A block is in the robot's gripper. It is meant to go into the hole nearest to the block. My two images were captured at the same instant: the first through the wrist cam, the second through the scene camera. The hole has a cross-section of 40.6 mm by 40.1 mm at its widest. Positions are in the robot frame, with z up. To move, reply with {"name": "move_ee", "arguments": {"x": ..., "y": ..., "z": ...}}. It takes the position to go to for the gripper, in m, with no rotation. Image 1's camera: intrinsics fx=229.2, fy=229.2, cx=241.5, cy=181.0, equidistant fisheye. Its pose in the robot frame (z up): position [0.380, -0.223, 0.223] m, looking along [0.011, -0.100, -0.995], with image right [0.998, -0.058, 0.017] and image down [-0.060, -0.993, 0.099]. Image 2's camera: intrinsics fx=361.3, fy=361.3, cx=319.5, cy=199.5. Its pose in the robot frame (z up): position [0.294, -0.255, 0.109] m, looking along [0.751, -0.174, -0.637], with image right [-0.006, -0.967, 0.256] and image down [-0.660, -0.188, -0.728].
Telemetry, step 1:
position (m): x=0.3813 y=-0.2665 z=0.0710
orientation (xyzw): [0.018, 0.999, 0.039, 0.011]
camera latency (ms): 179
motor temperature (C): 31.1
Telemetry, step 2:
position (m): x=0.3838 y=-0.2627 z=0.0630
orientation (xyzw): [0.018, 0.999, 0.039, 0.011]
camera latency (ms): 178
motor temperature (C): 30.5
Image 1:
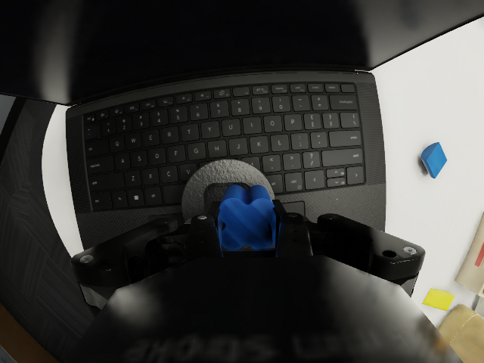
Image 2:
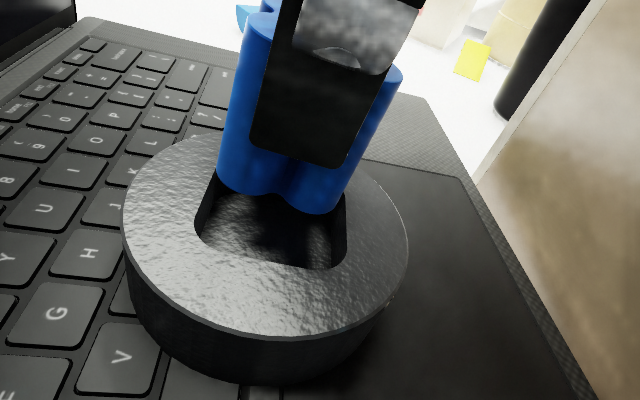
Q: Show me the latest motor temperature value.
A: 30.5 C
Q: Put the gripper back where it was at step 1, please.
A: {"name": "move_ee", "arguments": {"x": 0.3813, "y": -0.2665, "z": 0.0710}}
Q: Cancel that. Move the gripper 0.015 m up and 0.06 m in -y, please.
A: {"name": "move_ee", "arguments": {"x": 0.3838, "y": -0.3227, "z": 0.0780}}
